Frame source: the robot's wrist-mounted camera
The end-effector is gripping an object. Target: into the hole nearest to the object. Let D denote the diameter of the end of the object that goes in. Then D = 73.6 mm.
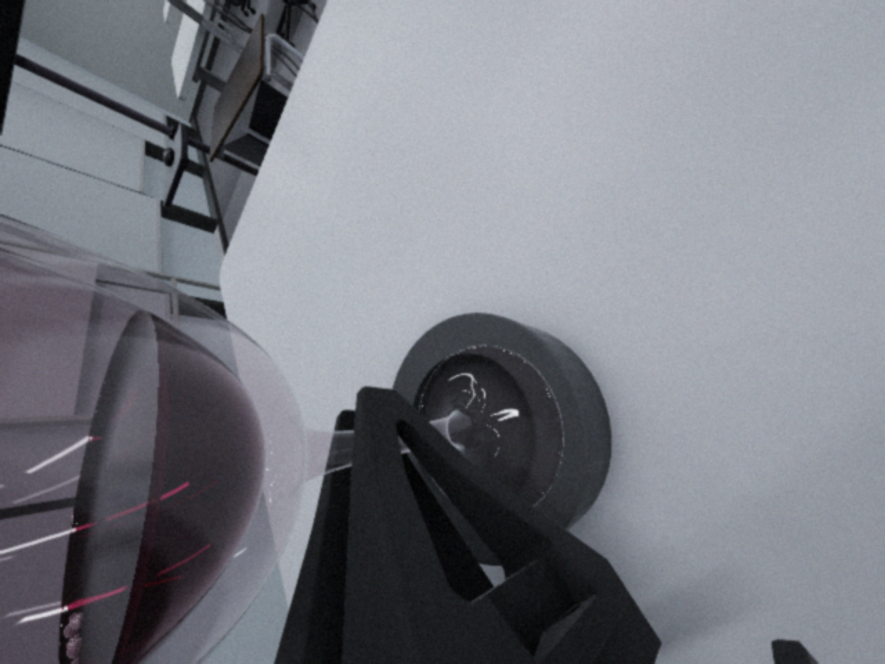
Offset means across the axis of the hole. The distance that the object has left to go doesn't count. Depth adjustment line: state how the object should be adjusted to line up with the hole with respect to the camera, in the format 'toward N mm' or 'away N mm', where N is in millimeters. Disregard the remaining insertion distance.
away 15 mm

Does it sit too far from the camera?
No.

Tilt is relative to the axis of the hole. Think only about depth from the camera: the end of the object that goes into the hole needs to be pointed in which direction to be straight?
Toward the camera
